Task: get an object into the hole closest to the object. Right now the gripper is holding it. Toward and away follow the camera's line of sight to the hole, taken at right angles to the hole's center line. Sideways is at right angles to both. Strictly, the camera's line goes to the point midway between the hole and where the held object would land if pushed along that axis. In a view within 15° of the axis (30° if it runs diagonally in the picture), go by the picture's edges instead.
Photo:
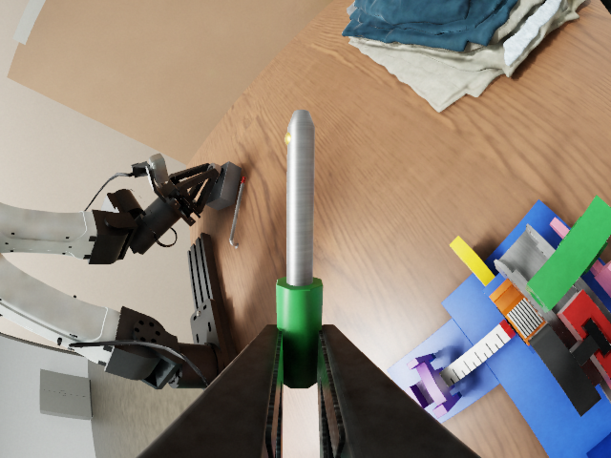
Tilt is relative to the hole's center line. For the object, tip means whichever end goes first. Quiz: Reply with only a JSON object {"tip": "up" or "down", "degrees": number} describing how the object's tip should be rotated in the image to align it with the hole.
{"tip": "down", "degrees": 6}
